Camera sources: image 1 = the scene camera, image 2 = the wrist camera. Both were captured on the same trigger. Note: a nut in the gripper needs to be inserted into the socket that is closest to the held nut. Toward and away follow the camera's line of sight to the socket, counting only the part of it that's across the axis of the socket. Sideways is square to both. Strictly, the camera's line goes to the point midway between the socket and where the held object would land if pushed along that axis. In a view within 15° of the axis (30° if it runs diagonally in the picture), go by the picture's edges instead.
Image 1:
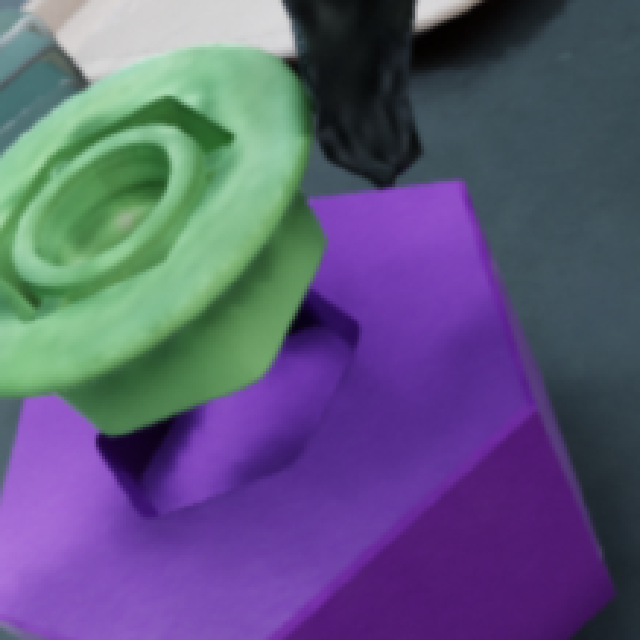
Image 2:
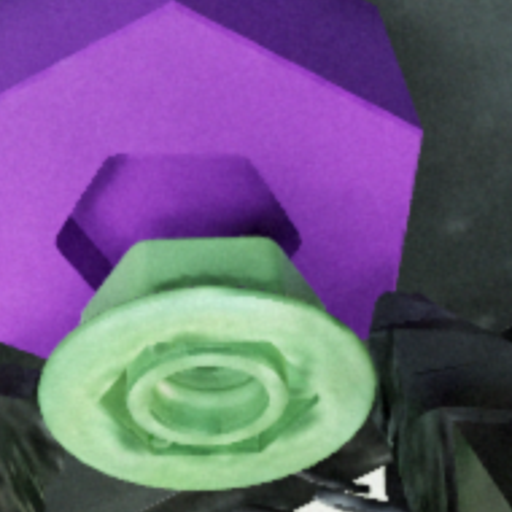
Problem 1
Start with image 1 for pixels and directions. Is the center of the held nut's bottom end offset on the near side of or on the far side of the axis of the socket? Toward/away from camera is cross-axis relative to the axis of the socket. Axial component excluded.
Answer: near side
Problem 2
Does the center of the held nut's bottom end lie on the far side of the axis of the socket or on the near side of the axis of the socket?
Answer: near side
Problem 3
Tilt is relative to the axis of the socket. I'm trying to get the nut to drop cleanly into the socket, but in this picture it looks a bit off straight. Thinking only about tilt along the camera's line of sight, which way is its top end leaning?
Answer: Toward the camera
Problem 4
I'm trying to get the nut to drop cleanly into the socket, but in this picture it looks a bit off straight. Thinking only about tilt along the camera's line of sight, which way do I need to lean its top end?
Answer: Away from the camera
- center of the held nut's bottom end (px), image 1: [187, 307]
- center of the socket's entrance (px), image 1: [220, 387]
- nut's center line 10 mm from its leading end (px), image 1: [118, 223]
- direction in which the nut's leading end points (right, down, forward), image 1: [0.41, 0.49, 0.77]
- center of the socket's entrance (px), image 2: [178, 242]
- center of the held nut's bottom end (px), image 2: [203, 308]
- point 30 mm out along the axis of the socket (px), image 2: [172, 452]
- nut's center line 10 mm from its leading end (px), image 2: [207, 383]
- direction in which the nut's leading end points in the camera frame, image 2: [-0.04, -0.66, 0.75]
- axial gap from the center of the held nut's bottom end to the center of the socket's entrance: 10 mm
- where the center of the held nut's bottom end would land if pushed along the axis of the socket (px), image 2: [203, 247]
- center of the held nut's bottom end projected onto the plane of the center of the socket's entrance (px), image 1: [247, 382]
